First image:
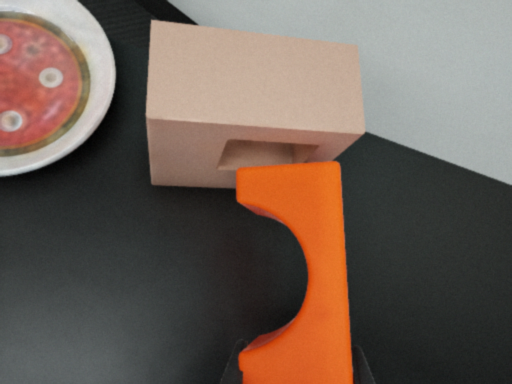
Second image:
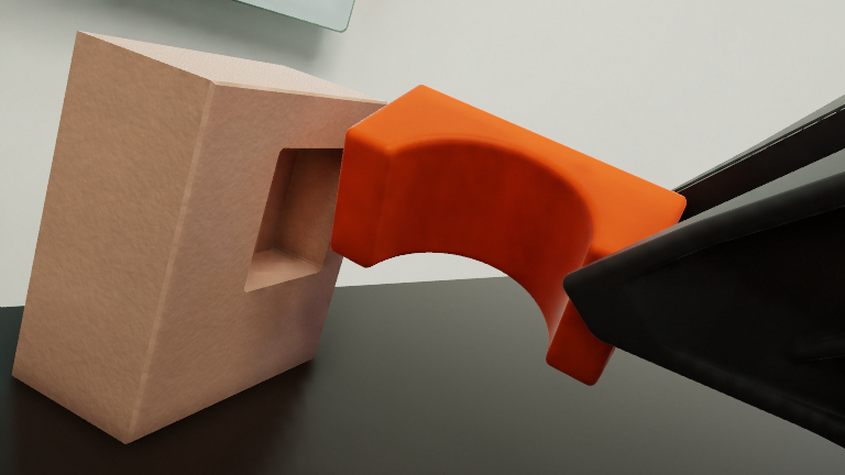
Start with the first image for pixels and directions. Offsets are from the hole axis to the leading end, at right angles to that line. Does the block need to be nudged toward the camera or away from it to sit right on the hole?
Away from it
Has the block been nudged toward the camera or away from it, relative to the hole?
Toward it
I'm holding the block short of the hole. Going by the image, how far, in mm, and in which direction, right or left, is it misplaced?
8.9 mm, right
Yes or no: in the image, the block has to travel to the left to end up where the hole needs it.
Yes
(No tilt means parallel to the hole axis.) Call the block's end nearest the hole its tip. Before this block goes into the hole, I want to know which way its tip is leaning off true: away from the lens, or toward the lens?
Toward the lens
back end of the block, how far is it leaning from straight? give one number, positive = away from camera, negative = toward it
+5°
